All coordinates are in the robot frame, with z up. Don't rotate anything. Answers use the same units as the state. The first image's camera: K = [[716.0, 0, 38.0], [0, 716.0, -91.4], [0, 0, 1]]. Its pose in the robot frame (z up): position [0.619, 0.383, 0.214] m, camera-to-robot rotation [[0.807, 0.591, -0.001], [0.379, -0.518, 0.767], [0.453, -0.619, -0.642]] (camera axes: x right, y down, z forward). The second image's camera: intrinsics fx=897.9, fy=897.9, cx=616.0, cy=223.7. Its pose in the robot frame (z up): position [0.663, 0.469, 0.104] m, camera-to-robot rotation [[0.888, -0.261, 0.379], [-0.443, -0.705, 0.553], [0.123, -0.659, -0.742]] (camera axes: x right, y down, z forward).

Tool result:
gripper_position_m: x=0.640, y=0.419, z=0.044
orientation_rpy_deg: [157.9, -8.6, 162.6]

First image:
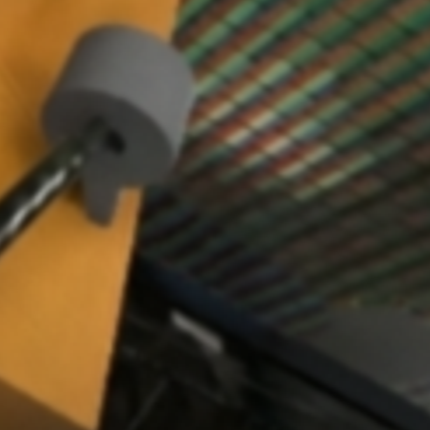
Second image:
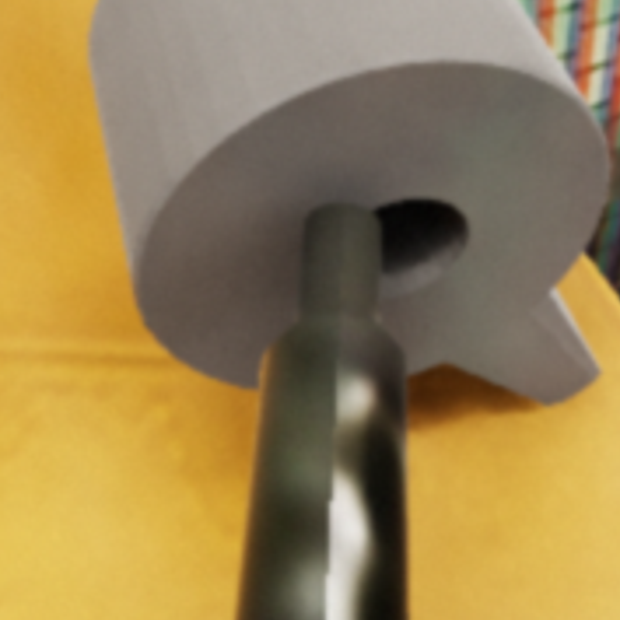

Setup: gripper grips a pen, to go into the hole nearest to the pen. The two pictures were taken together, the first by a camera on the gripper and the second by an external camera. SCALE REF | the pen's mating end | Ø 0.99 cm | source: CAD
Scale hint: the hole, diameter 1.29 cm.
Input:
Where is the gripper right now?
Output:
x=0.640, y=0.419, z=0.044

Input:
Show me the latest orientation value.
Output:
[157.9, -8.6, 162.6]

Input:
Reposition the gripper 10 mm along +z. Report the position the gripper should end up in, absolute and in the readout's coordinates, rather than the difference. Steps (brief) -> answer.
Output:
Now at x=0.640, y=0.419, z=0.044
Move by x=0.000, y=0.000, z=0.010
x: 0.640 + 0.000 = 0.640
y: 0.419 + 0.000 = 0.419
z: 0.044 + 0.010 = 0.054
=> x=0.640, y=0.419, z=0.054

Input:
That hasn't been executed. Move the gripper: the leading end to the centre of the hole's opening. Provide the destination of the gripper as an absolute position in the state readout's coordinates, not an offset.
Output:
x=0.645, y=0.421, z=0.037
